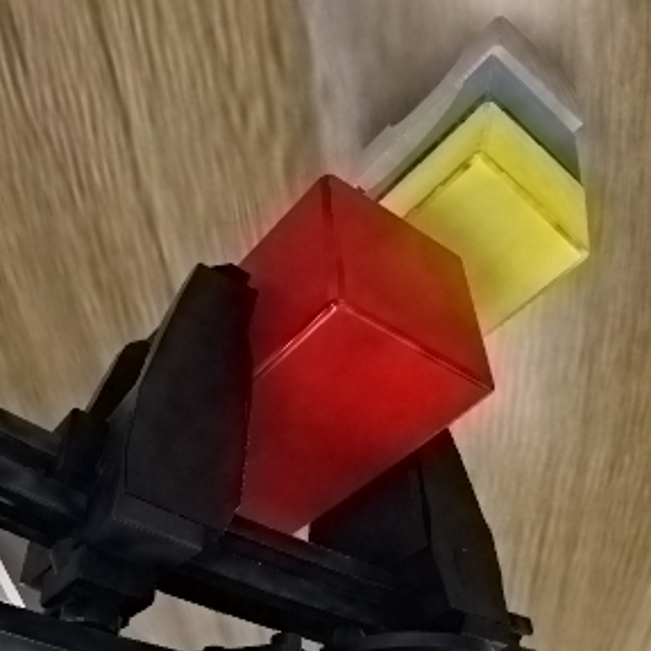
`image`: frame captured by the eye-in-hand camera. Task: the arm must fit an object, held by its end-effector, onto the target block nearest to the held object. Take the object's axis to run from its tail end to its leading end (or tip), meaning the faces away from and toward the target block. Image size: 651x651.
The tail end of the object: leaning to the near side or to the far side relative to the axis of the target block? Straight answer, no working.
far side
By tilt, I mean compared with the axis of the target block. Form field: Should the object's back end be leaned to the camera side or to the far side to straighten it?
The back end should be leaned 4° to the camera side.
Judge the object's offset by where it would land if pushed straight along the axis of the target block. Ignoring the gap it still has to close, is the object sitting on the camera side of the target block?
No
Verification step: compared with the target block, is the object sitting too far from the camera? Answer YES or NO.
YES
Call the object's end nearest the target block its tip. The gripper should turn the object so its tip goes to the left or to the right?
So the tip goes to the right.
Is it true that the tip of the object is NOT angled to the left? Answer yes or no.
no
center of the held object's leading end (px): [286, 322]
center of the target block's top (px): [422, 301]
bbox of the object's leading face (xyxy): [129, 165, 465, 437]
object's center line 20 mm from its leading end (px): [286, 406]
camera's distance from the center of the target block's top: 15.6 cm
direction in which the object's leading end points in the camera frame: [0.02, -0.59, 0.81]
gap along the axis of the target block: 1.40 cm
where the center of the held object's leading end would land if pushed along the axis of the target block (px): [306, 282]
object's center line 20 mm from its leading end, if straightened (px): [253, 391]
